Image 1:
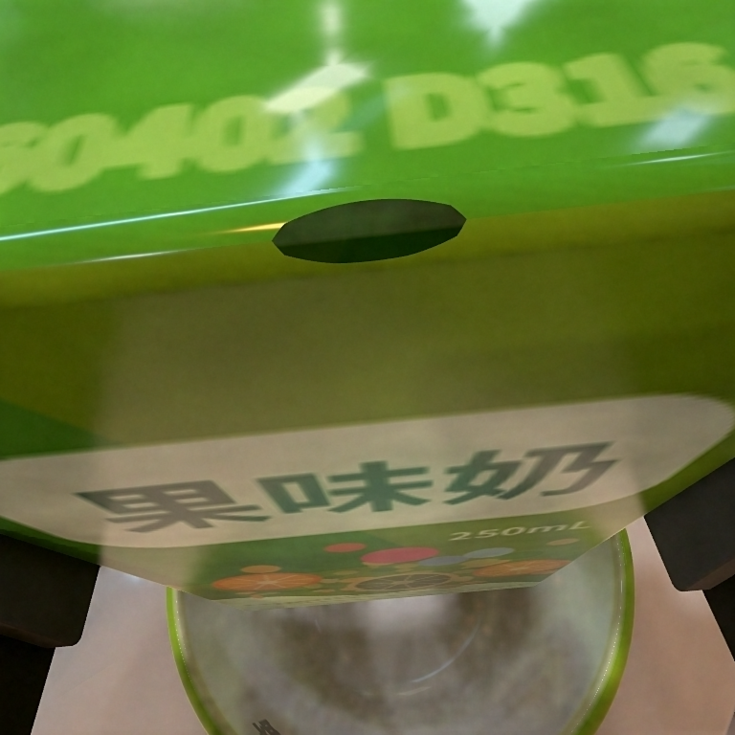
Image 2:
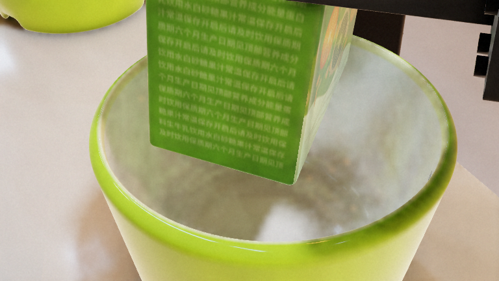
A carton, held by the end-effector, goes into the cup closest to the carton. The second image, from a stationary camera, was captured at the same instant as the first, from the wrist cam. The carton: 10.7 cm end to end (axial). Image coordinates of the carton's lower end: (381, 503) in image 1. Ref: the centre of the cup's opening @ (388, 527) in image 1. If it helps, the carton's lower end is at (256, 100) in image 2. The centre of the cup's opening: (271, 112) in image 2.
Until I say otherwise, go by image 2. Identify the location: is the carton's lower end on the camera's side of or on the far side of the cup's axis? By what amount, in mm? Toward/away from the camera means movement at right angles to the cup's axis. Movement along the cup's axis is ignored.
far side, 0.4 mm
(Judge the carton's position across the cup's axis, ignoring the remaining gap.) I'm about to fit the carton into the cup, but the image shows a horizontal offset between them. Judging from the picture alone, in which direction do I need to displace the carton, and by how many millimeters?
Right, 4.6 mm.
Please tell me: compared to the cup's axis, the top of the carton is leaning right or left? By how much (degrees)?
right, 5.1°
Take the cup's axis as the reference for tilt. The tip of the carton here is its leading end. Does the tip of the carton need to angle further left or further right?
Further right
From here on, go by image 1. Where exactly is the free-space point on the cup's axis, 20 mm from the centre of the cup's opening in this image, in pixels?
(380, 497)
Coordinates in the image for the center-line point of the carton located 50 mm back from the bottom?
(363, 414)
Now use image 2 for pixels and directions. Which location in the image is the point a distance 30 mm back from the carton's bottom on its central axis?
(265, 13)
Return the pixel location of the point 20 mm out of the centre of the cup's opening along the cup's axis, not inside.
(272, 57)
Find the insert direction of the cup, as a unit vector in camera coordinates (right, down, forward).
[0.01, 0.76, 0.65]
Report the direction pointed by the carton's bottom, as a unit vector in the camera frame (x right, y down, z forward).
[-0.08, 0.76, 0.65]
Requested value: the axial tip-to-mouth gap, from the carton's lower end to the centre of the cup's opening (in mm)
4.1 mm
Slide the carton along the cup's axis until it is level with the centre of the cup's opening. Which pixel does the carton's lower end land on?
(256, 111)
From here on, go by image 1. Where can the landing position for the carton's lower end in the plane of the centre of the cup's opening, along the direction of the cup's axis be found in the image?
(382, 509)
